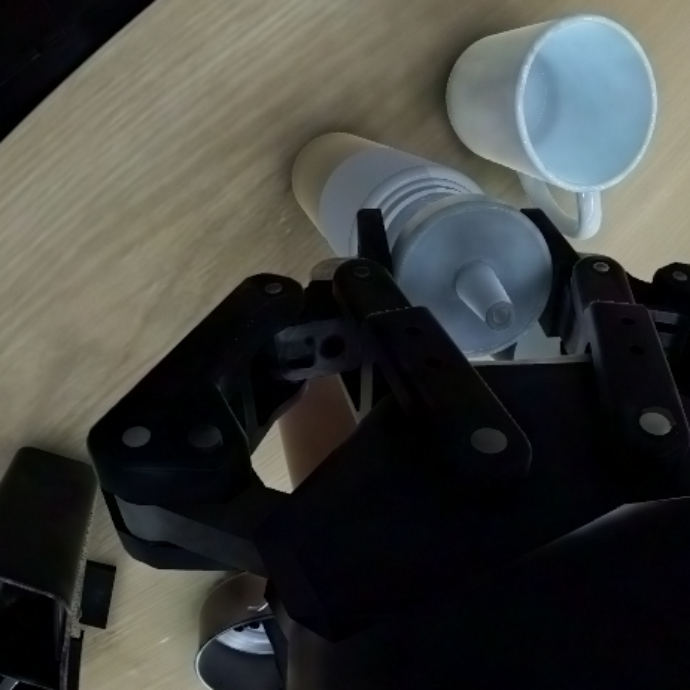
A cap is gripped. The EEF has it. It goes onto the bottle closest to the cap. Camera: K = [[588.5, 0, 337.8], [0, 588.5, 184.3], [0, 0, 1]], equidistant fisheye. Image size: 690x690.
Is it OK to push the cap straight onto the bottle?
Not yet. Swing the cap's rear end 12 degrees to the right and 2 degrees toward the bottom of the picture, pivoting on its leading end. Shift the cap 2 mm to the right and 2 mm toward the bottom of the picture. Then guide it straight on.
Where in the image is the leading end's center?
(466, 271)
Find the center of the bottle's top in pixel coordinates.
(443, 256)
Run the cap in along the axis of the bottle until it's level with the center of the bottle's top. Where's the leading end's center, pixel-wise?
(437, 250)
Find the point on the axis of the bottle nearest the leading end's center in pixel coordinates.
(472, 277)
